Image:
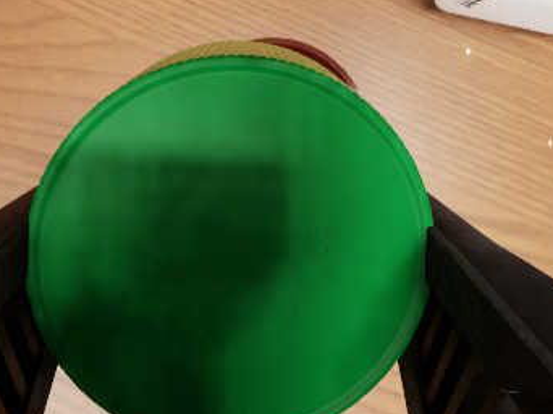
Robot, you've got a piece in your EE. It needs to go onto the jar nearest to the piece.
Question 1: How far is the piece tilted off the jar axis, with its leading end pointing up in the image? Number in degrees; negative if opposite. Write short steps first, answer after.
Leading end at [237, 192]
20 mm back along its center line: [235, 244]
If it were straight, that would be at [237, 204]
The difference has a component of 41.1 px down in the image
At about 6.3 px/mm, that's 41.1 / 6.3 = 6.5 mm
Its tail end leans asin(6.5 / 20) = 19° that way, so its leading end points up in the image
So: 19
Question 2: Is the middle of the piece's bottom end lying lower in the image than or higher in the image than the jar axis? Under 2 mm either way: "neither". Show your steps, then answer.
Leading end at [237, 192], jar at [274, 131]
Gap along the axis ≈ 27.8 mm
Pushed straight on, it lands at [237, 182]
Its miss has a component of 51.3 px down in the image
Scale that way ≈ 3.52 px/mm
Offset = 51.3 / 3.52 = 14.6 mm
So: lower
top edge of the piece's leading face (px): [239, 40]
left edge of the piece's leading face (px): [81, 192]
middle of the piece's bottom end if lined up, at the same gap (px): [285, 125]
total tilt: 19 degrees
